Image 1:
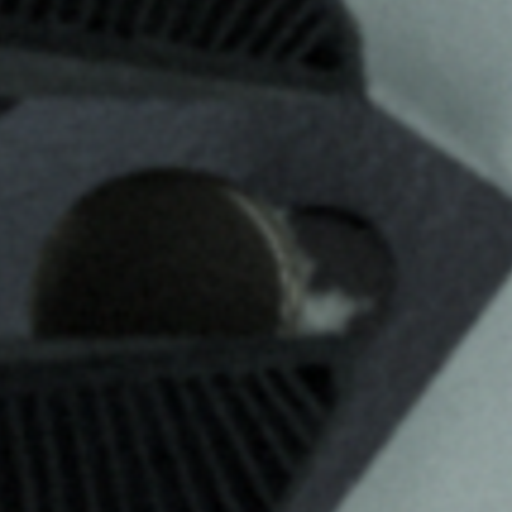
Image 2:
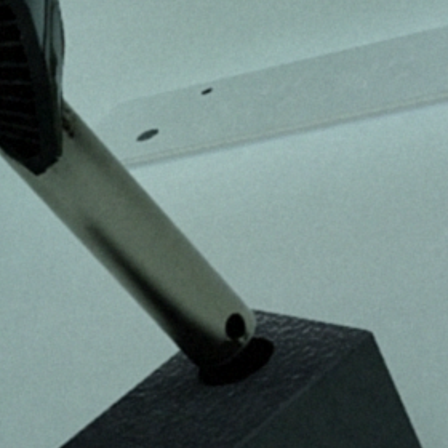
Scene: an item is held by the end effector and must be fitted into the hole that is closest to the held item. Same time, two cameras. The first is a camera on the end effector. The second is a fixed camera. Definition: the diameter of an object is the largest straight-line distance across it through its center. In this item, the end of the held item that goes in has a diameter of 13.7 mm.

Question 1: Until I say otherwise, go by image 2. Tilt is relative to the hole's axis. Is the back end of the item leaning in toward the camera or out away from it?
toward
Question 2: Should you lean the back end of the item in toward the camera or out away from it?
away
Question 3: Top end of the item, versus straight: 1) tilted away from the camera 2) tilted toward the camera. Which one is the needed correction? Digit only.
1
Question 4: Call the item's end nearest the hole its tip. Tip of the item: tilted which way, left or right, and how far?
15° to the right
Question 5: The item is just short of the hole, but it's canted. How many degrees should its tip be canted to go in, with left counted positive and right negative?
+15°
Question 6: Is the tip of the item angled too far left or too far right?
Too far right
